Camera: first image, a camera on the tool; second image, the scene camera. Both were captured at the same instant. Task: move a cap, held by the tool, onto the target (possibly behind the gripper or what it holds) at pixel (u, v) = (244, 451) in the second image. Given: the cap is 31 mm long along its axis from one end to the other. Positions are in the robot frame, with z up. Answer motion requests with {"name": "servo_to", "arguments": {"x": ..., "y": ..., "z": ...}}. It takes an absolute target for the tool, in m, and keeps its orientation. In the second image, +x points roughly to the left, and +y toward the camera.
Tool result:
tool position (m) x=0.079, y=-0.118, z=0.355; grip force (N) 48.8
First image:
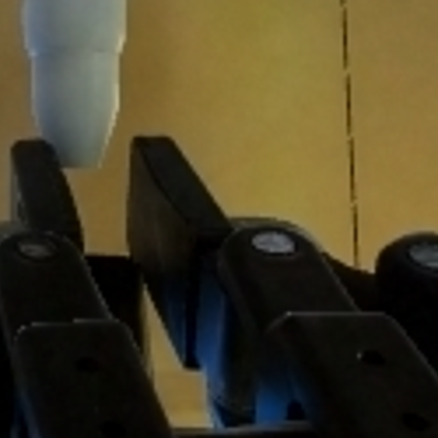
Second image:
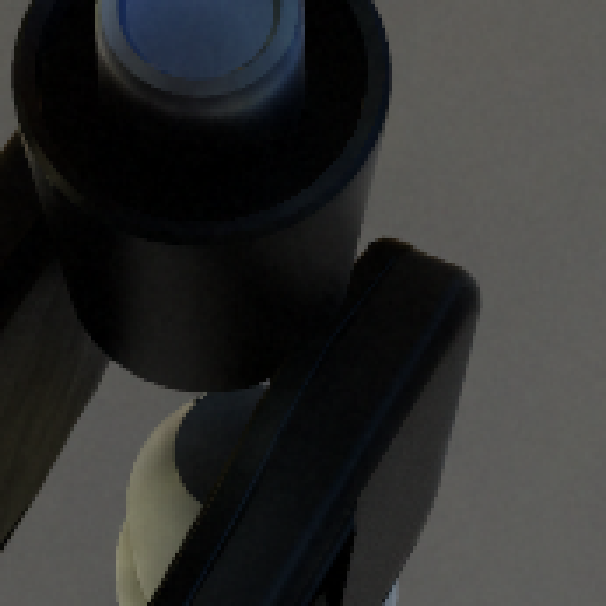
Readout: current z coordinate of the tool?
0.355
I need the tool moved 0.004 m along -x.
{"name": "servo_to", "arguments": {"x": 0.075, "y": -0.118, "z": 0.355}}
